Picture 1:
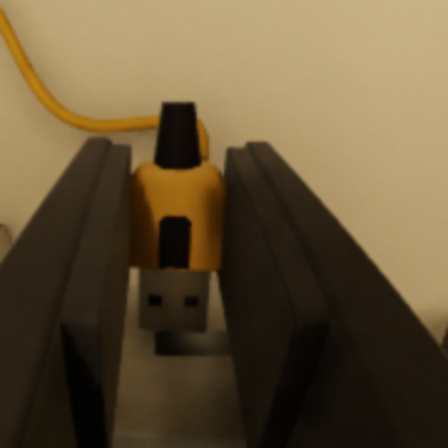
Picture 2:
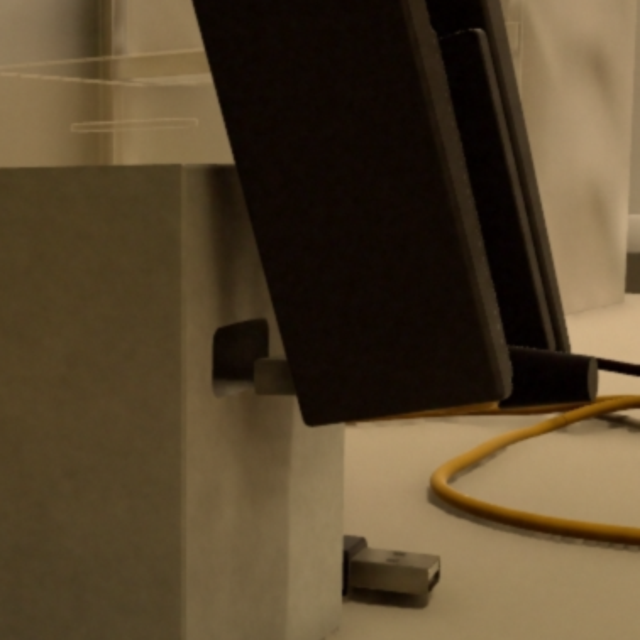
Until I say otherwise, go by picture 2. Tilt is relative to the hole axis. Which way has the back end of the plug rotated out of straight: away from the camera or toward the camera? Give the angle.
Toward the camera, 2°
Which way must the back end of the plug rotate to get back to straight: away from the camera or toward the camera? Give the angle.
Away from the camera, 2°
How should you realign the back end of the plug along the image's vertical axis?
Tilt it down
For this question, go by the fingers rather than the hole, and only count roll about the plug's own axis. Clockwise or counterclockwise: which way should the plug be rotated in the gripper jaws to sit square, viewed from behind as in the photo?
Counterclockwise
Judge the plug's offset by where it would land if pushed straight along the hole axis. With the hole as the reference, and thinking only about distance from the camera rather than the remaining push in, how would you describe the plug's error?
Further from the camera than the target
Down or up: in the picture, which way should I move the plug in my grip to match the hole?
up
